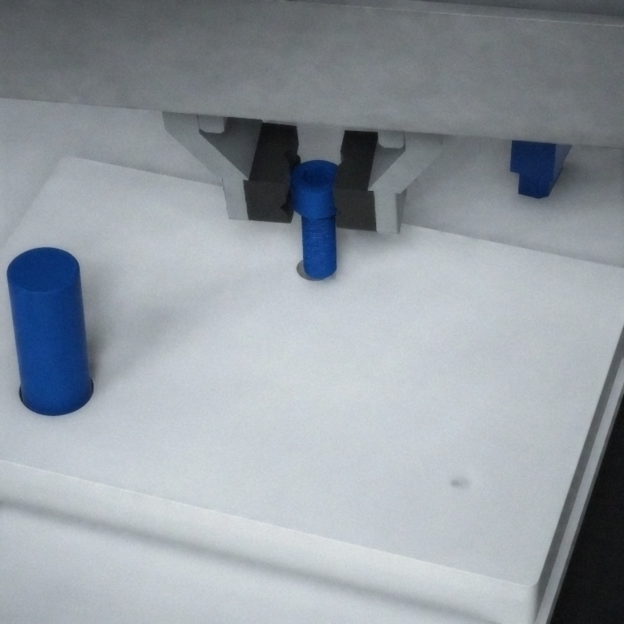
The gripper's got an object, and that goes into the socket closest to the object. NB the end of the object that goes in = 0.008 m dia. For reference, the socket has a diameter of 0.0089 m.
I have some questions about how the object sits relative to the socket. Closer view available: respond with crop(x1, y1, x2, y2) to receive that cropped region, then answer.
crop(240, 150, 410, 320)
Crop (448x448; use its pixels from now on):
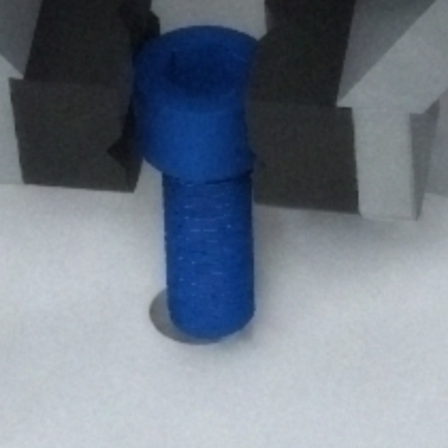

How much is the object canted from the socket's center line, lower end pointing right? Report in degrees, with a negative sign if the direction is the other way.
1

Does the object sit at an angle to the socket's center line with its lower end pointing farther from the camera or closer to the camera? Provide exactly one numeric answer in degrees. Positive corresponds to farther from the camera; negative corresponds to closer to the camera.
0

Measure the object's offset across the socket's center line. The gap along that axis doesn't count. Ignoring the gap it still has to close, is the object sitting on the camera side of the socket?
Yes

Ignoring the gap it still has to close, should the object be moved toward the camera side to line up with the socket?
No
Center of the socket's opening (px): (199, 310)
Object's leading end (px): (211, 309)
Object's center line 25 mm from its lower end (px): (203, 96)
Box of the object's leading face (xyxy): [167, 280, 255, 339]
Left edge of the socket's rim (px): (150, 310)
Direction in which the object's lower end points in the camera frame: [0.03, 0.74, 0.67]
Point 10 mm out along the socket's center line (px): (198, 227)
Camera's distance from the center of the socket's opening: 54.6 cm
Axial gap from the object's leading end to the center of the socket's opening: 2.8 mm
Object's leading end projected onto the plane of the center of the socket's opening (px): (211, 332)
